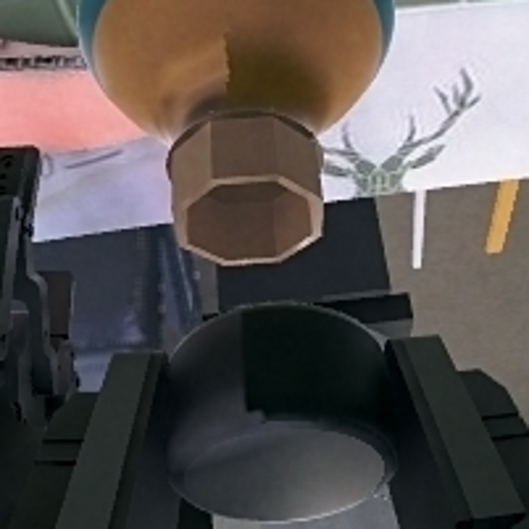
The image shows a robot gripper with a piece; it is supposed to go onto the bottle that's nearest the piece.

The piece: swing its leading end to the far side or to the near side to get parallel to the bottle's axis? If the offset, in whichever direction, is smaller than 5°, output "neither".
near side

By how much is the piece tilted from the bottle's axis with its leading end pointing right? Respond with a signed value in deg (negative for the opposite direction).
1
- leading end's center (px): (276, 366)
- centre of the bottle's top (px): (248, 224)
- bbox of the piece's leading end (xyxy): [169, 295, 382, 423]
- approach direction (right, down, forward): [-0.08, -0.84, 0.53]
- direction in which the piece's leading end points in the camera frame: [-0.06, -0.71, 0.70]
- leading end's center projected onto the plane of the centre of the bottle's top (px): (264, 222)
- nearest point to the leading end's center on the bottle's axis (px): (257, 368)
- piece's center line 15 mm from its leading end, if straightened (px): (284, 471)
